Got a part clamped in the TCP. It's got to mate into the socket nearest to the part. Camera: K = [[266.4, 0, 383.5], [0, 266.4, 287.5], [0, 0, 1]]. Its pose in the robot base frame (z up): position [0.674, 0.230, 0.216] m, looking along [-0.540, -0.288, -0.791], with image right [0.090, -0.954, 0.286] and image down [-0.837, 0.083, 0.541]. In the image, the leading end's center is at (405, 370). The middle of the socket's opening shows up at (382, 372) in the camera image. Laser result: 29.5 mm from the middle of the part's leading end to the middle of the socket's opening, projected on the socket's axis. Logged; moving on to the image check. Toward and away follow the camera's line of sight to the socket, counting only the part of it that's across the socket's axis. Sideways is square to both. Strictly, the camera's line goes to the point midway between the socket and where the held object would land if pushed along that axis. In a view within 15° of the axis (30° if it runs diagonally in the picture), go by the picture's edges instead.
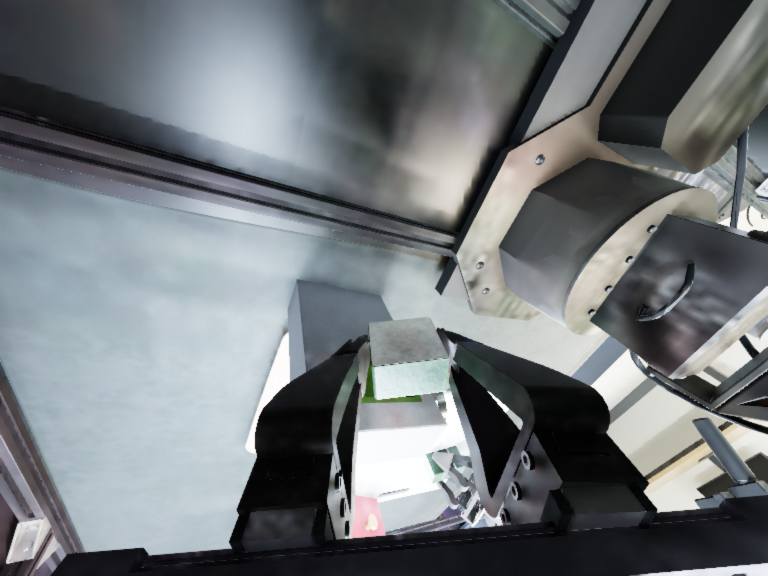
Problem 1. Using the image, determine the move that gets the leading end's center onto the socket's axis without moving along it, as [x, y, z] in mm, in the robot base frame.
[-2.4, -6.8, -24.4]
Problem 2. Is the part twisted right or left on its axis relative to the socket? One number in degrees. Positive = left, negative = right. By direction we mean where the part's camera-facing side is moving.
+14
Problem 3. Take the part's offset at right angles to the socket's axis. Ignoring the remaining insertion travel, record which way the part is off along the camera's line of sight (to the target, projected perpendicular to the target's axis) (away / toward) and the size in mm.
Toward, 23.0 mm
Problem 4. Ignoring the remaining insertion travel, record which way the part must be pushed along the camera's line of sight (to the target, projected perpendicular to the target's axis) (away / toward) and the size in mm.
Away, 23.0 mm
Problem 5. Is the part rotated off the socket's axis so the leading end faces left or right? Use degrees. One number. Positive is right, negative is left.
+26
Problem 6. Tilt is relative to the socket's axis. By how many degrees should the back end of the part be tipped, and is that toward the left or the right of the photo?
26°, toward the right.
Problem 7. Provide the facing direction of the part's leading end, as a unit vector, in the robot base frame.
[-0.98, -0.10, 0.18]
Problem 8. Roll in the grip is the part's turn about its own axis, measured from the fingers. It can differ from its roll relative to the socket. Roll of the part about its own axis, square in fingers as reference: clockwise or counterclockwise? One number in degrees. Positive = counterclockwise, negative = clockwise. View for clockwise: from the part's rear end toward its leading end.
+3
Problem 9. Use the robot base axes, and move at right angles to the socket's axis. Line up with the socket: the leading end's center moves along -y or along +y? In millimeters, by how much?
6.8 mm -y
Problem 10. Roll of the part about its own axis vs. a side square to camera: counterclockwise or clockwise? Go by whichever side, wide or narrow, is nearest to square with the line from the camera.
Counterclockwise
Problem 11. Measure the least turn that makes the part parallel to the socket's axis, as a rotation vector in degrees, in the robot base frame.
[-4, -10, -25]
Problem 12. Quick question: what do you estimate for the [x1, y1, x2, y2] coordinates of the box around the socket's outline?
[351, 349, 416, 397]
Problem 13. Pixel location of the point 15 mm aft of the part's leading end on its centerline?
(404, 347)
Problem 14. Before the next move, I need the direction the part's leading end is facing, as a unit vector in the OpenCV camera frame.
[0.06, 0.91, 0.41]
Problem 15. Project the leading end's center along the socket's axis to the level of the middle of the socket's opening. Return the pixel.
(383, 404)
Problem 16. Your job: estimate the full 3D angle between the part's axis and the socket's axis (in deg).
27
